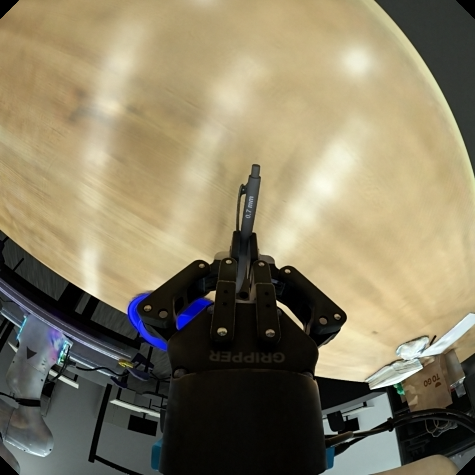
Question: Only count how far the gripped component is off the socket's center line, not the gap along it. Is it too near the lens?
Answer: No
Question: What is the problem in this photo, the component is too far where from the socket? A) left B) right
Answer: A
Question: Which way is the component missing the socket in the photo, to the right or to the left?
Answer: It's missing it to the left.
